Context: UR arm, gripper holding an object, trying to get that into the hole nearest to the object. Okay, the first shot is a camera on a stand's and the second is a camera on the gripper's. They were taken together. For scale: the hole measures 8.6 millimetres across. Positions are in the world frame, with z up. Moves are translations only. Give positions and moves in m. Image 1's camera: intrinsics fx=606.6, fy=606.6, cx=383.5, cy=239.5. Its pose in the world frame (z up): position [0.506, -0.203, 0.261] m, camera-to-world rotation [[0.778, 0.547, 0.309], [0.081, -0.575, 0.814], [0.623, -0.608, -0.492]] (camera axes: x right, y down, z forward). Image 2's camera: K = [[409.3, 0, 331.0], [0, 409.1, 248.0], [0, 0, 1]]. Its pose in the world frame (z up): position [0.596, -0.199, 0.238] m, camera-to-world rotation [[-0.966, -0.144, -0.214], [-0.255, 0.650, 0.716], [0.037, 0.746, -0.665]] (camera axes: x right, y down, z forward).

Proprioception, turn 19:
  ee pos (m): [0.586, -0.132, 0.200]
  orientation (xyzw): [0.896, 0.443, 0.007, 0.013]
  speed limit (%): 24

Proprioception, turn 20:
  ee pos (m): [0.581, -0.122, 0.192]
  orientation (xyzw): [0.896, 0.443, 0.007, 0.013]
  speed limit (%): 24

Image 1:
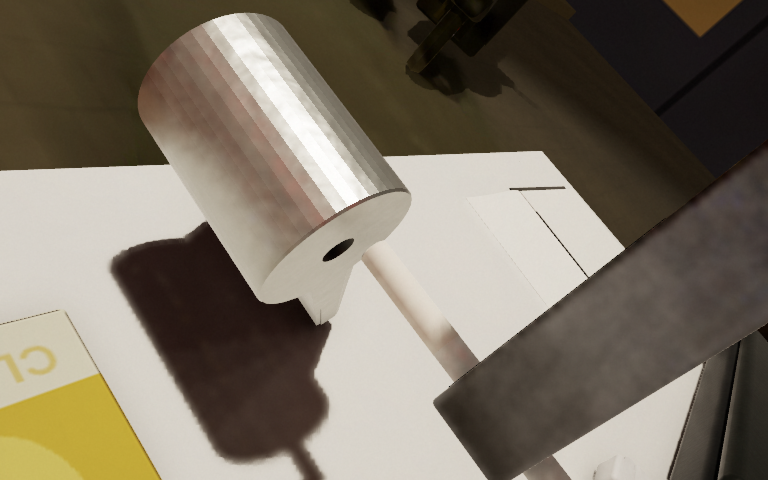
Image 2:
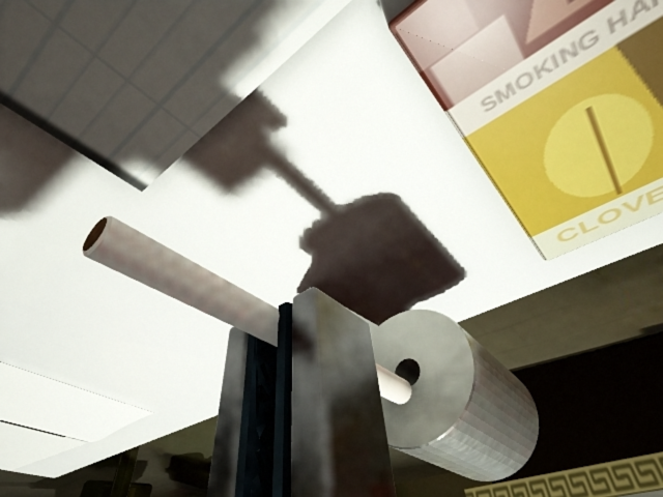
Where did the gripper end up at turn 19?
[0.586, -0.132, 0.200]

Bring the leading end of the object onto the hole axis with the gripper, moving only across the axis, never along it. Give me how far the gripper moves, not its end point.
[0.000, 0.000, -0.008]
